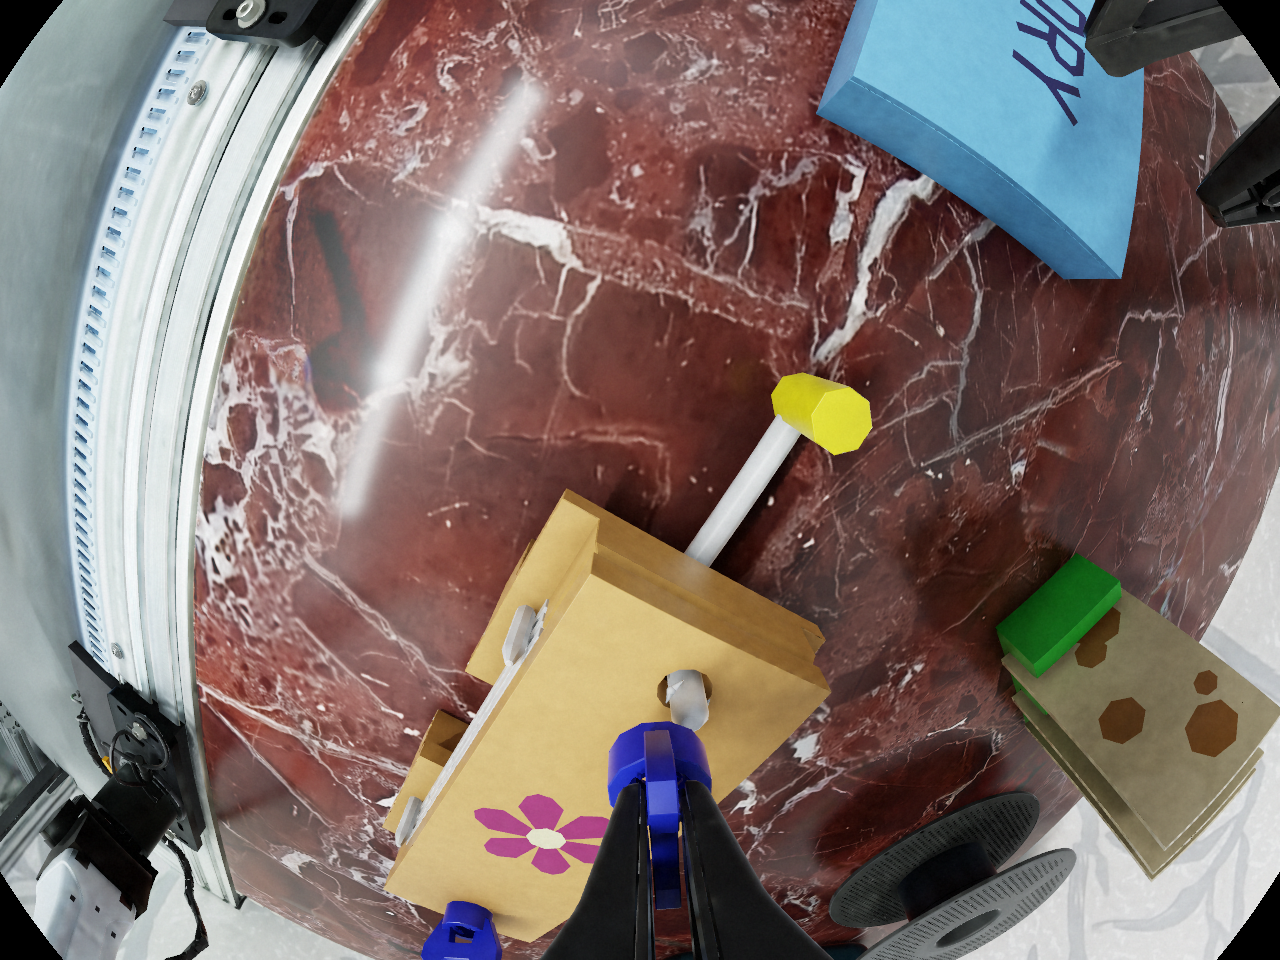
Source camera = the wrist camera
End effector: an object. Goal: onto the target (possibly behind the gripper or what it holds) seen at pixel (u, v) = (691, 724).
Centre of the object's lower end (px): [657, 756]
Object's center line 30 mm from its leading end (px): [665, 859]
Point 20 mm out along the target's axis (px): [700, 787]
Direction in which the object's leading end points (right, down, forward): [-0.02, -0.18, 0.98]
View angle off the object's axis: 41°
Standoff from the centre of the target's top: 10 mm
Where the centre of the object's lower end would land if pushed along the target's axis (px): [655, 726]
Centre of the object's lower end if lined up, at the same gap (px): [695, 754]

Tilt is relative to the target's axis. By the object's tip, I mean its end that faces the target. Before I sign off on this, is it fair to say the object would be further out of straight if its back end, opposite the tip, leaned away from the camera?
No

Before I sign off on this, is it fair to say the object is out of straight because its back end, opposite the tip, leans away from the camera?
No

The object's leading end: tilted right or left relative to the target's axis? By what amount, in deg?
Left, 1°
